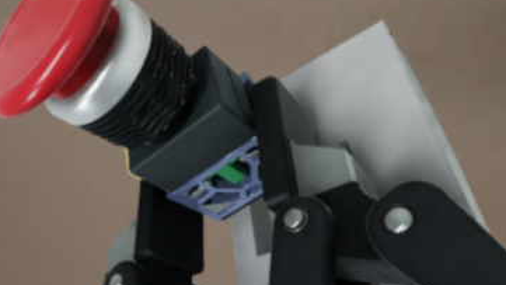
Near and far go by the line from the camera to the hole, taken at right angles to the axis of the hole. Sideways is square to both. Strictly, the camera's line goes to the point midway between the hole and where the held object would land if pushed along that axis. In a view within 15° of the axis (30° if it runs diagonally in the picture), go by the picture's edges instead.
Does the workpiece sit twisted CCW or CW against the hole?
It sits twisted 8° CCW.
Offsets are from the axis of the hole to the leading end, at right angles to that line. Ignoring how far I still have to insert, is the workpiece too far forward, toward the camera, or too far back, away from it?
It's too far back.
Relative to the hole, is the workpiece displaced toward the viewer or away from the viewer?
Away from the viewer
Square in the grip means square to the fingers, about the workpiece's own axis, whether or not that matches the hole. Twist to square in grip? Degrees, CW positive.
+9°
